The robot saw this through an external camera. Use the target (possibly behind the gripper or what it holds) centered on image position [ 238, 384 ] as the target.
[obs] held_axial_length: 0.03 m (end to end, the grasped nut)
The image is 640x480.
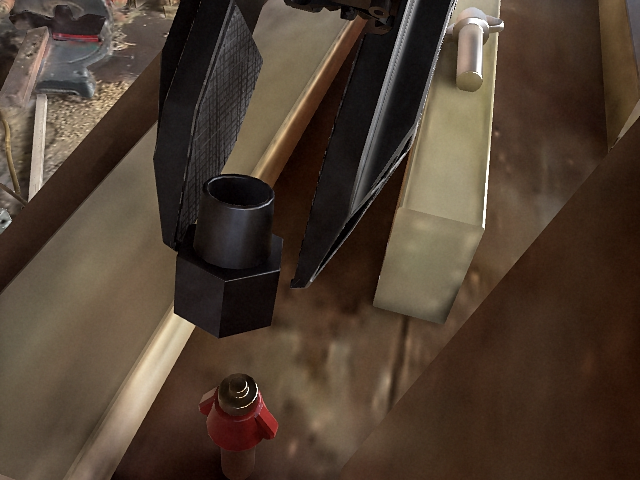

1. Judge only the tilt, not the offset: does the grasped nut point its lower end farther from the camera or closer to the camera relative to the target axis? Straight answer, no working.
closer

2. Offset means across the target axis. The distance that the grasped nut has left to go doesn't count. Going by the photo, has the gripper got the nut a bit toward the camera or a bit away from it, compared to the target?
A bit away from the camera, 2.9 mm.

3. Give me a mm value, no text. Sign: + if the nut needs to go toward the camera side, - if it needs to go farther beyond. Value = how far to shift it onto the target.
2.9

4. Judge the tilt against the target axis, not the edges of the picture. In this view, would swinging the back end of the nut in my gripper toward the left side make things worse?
No

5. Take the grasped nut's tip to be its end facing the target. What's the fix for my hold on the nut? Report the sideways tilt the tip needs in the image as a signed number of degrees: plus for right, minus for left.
6°
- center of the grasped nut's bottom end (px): (226, 302)
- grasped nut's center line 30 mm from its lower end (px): (239, 189)
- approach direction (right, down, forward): [-0.10, 0.70, 0.71]
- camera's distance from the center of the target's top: 15.9 cm
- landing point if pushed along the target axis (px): (227, 375)
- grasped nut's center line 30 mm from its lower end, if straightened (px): (224, 207)
